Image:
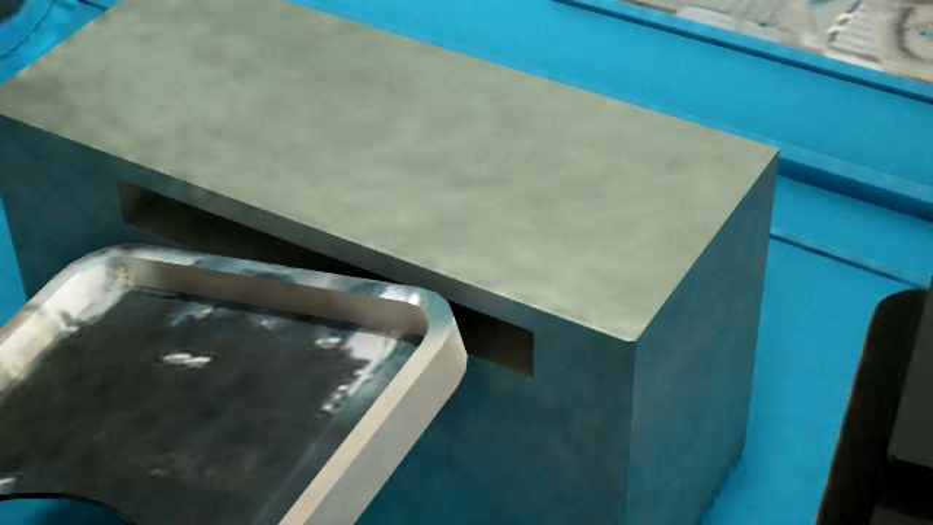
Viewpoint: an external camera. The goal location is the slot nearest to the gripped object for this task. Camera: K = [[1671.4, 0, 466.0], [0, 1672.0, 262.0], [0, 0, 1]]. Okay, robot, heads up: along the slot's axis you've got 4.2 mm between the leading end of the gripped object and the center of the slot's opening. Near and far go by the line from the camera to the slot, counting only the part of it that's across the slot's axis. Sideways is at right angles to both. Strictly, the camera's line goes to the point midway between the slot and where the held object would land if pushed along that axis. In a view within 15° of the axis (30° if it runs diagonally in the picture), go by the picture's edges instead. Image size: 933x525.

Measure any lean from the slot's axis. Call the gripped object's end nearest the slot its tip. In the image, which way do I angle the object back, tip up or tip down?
Tip down
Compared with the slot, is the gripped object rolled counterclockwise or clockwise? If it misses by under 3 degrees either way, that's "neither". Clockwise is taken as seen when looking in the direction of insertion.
counterclockwise
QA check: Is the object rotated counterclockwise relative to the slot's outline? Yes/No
Yes
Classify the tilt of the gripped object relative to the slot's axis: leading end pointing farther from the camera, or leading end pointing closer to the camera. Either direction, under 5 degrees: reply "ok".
ok
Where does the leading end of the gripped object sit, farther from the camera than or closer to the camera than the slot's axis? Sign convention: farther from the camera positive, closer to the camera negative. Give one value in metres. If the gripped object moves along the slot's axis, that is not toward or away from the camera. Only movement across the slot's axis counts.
0.0028
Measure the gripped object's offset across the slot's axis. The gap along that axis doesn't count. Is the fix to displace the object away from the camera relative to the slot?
No
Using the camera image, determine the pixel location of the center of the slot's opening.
(313, 272)
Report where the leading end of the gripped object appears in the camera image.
(280, 283)
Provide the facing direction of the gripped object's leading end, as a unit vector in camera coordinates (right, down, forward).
[0.49, -0.61, 0.62]
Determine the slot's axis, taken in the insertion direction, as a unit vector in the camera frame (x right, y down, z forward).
[0.51, -0.56, 0.66]
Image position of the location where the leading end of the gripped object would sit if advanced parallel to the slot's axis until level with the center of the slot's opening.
(295, 269)
